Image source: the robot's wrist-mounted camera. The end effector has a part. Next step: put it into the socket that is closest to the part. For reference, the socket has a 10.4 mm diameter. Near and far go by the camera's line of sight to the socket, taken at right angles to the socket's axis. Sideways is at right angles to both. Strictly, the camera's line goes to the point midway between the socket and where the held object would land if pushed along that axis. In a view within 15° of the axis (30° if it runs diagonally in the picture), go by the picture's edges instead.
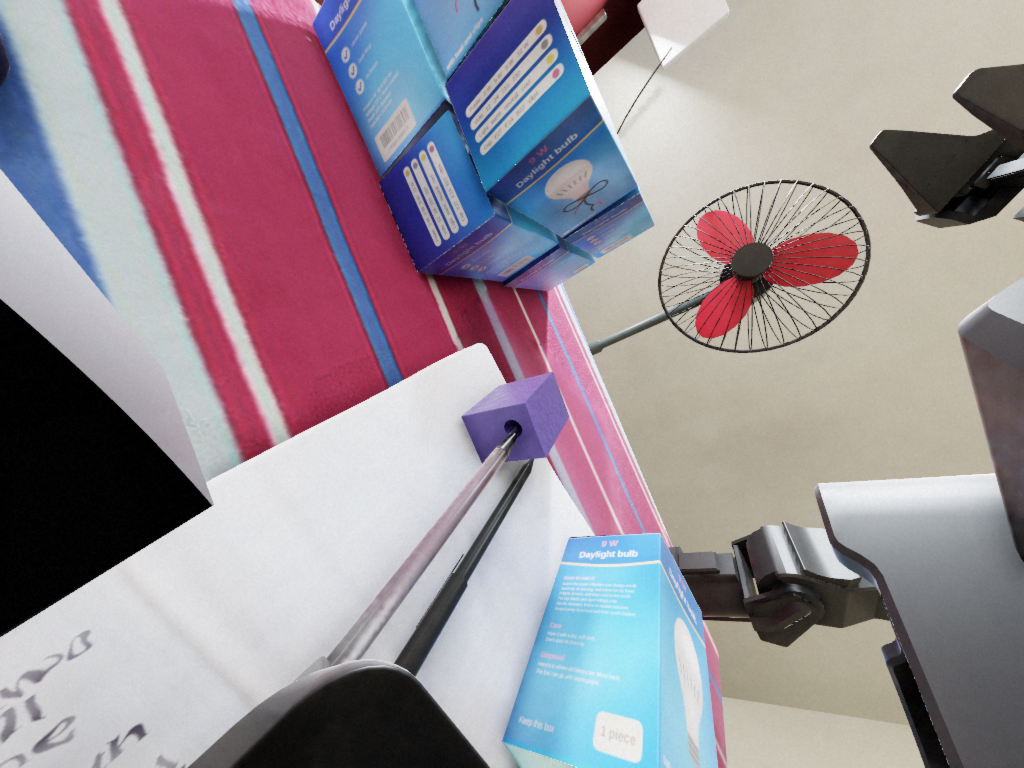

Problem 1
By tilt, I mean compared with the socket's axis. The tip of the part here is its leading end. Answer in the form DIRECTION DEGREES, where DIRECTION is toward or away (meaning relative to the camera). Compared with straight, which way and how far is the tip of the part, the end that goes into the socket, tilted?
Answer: toward 4
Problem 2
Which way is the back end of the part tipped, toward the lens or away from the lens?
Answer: Away from the lens
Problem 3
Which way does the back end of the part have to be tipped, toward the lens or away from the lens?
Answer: Toward the lens
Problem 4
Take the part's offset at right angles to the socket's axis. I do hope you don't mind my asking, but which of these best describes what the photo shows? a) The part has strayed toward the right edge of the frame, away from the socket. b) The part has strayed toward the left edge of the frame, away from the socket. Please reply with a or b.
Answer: a
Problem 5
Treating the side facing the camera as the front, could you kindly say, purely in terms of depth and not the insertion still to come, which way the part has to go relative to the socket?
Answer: Toward the front
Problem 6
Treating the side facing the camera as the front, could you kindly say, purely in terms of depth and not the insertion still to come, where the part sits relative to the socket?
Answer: Behind it
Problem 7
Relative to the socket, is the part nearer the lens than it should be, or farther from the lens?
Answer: Farther
